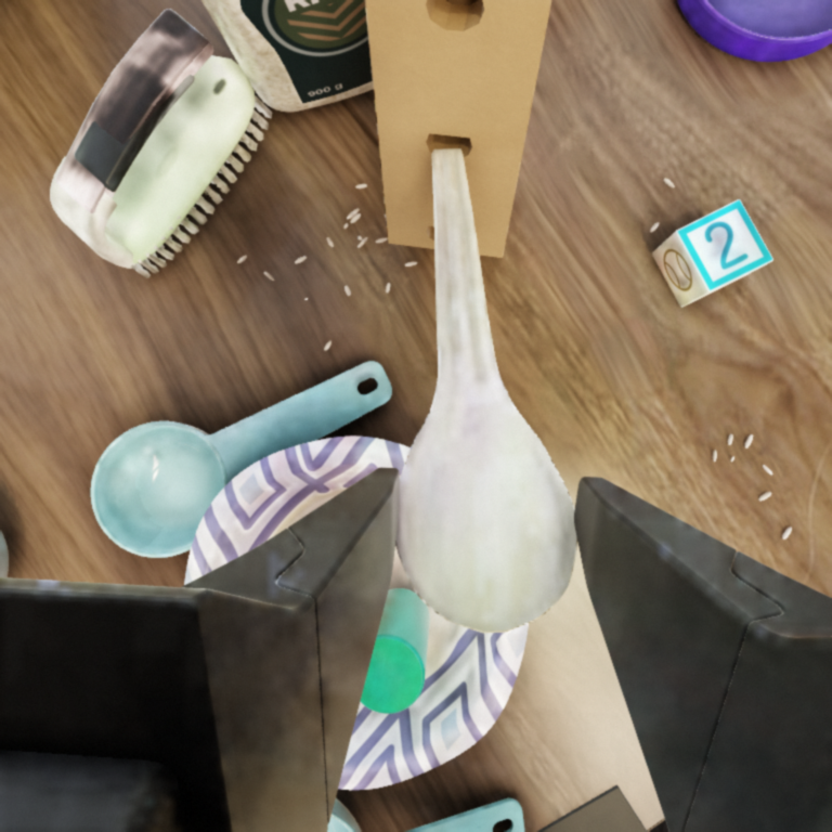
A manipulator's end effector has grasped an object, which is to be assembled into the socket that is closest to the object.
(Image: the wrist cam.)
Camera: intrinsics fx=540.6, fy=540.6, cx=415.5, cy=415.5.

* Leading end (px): [447, 153]
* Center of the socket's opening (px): [448, 147]
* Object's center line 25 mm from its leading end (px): [452, 203]
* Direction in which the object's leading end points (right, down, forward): [-0.03, -0.85, 0.52]
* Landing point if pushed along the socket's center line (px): [448, 147]
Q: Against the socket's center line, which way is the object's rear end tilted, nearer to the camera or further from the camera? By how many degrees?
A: Nearer, 9°
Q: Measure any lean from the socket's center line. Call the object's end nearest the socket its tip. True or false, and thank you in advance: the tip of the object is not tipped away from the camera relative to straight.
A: False
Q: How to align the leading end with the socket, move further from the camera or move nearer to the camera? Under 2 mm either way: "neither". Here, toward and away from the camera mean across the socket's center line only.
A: neither
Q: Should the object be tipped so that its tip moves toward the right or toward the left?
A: Its tip should move toward the right.
